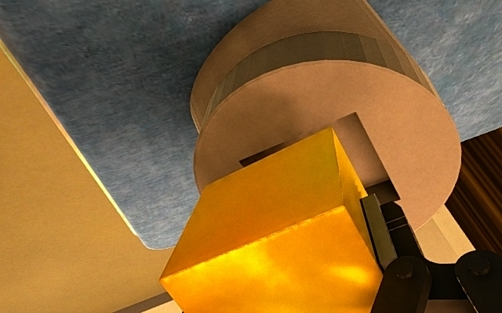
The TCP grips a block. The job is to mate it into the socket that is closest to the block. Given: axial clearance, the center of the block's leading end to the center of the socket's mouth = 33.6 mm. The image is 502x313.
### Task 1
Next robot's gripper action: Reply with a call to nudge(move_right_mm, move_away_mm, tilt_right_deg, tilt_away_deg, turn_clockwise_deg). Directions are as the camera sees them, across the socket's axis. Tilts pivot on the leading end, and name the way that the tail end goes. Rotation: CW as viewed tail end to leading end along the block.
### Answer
nudge(13.2, 9.5, 1, 15, 1)
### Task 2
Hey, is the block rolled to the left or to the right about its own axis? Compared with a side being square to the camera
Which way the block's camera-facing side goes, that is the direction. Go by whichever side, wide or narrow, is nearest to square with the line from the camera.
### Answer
left
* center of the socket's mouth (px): [321, 180]
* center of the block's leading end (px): [298, 213]
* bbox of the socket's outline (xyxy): [238, 111, 400, 233]
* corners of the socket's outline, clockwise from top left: [238, 161], [355, 111], [400, 199], [295, 233]
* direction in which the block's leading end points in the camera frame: [0.13, -0.41, 0.90]
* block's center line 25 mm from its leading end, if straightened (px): [299, 253]
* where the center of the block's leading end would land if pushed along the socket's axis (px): [297, 169]
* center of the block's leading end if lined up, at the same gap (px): [325, 224]
